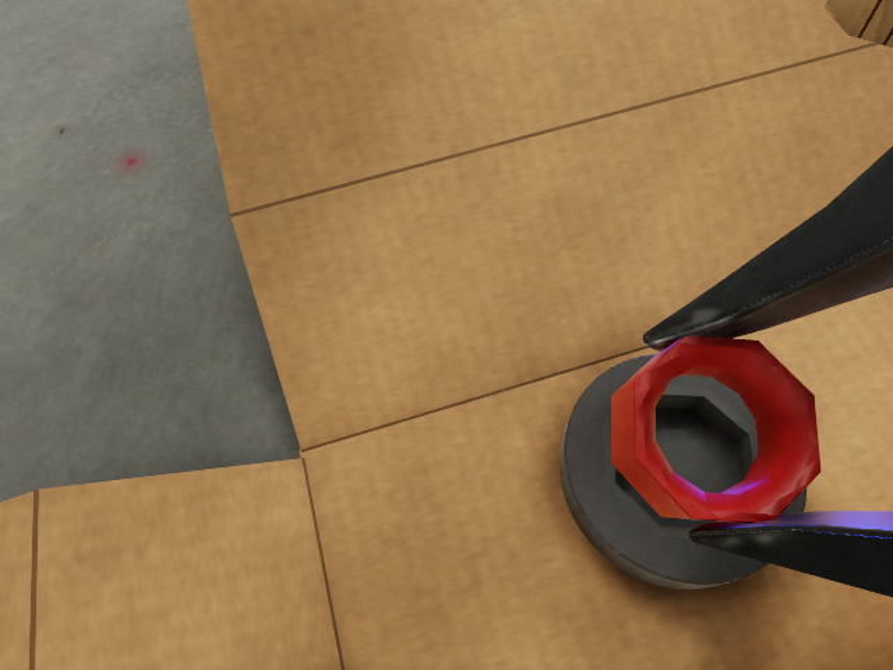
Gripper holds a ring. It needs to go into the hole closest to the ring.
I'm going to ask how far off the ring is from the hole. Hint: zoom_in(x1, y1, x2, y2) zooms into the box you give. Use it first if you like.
zoom_in(490, 250, 880, 640)
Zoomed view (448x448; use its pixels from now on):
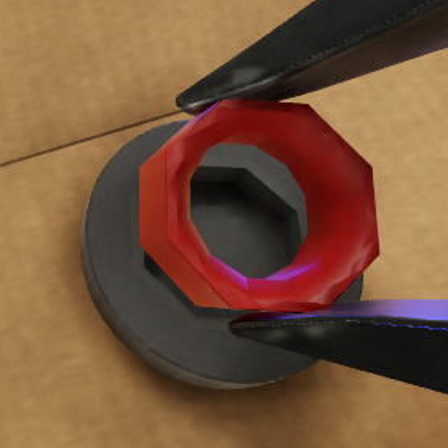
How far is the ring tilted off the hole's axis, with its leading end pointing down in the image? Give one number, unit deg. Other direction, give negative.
-12
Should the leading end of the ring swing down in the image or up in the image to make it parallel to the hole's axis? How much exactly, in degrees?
Down, 12 degrees
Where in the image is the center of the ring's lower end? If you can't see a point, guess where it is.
(232, 212)
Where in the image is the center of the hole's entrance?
(221, 238)
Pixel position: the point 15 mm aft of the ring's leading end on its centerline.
(271, 202)
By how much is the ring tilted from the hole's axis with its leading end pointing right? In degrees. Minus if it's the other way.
-4
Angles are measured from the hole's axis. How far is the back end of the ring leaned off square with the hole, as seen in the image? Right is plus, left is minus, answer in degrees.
4°
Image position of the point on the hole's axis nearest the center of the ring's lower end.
(273, 188)
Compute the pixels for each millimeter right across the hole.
4.8
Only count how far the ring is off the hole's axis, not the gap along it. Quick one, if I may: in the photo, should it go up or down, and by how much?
Up, 4.2 mm
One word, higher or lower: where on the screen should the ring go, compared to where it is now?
higher
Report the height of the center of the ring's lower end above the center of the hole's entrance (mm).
31.5 mm
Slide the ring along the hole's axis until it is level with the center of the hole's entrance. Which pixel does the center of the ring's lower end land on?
(187, 258)
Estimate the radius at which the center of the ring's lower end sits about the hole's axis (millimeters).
8.9 mm
